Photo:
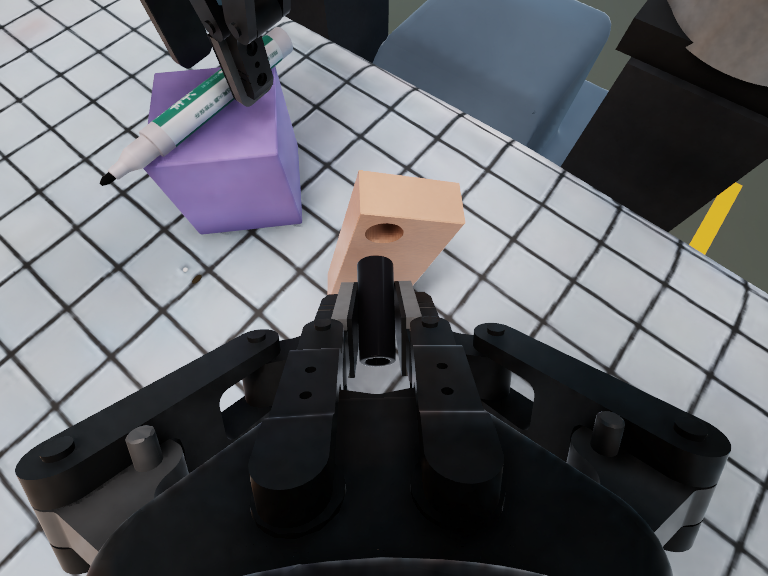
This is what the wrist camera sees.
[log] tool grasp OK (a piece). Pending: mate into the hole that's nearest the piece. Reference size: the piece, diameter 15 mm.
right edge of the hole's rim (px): (403, 232)
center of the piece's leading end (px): (375, 264)

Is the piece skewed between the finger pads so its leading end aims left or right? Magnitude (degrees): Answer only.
0 degrees
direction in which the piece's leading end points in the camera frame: [-0.03, -0.88, 0.47]
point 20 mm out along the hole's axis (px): (386, 277)

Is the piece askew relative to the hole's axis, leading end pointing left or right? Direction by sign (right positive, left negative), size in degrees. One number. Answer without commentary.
1
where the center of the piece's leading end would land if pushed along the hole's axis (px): (373, 239)

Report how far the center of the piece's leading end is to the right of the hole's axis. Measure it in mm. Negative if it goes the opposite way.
-4.5

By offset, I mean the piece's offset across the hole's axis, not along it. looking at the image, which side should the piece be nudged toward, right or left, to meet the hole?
right
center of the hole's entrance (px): (384, 233)
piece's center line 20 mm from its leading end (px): (376, 308)

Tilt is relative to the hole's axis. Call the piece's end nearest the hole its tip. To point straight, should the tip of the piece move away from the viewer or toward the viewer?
toward

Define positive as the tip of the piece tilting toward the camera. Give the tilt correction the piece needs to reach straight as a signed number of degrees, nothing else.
6

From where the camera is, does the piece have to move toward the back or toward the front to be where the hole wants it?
front
